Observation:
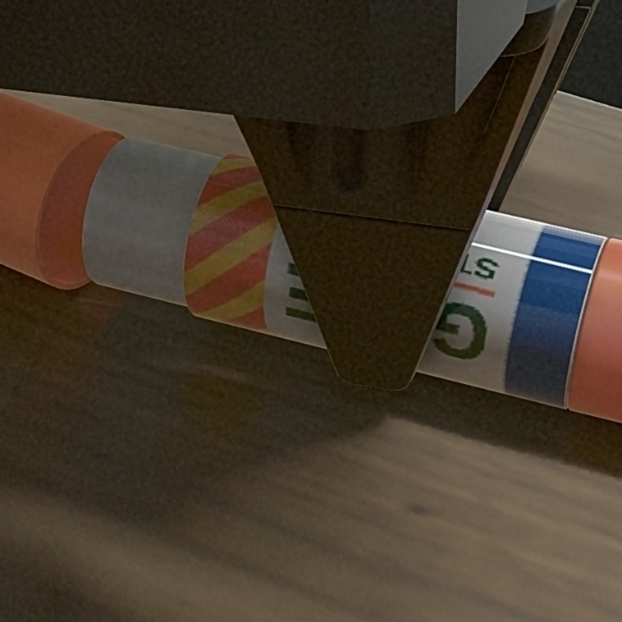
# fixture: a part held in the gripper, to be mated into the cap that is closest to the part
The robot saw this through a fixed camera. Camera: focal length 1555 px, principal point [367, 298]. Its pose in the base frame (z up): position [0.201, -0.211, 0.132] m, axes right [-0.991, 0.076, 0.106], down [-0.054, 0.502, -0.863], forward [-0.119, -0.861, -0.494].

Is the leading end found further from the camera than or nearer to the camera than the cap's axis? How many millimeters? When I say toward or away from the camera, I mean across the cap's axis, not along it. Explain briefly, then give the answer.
Leading end at [116, 211], cap at [90, 211]
Gap along the axis ≈ 5.0 mm
Pushed straight in, it lands at [91, 201]
Its miss has a component of 1.8 px nearer to the camera
Scale that way ≈ 3.38 px/mm
Offset = 1.8 / 3.38 = 0.5 mm
Answer: 0.5 mm nearer

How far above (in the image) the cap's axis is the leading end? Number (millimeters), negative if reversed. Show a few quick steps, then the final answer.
Leading end at [116, 211], cap at [90, 211]
Gap along the axis ≈ 5.0 mm
Pushed straight in, it lands at [91, 201]
Its miss has a component of 9.4 px toward the top of the picture
Scale that way ≈ 6.09 px/mm
Offset = 9.4 / 6.09 = 1.5 mm
Answer: 1.5

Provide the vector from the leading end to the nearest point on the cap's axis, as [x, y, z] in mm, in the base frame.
[0.2, 0.3, -1.6]

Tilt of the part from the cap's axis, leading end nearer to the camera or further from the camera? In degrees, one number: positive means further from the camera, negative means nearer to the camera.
-10

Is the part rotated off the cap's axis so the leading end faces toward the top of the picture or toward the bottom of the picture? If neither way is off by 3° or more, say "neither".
down

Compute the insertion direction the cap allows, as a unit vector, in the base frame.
[0.83, -0.56, 0.00]

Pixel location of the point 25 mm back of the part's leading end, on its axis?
[259, 245]

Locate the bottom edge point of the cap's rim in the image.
[62, 283]

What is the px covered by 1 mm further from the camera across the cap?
3.4

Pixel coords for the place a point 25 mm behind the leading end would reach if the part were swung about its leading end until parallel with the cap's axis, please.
[244, 260]
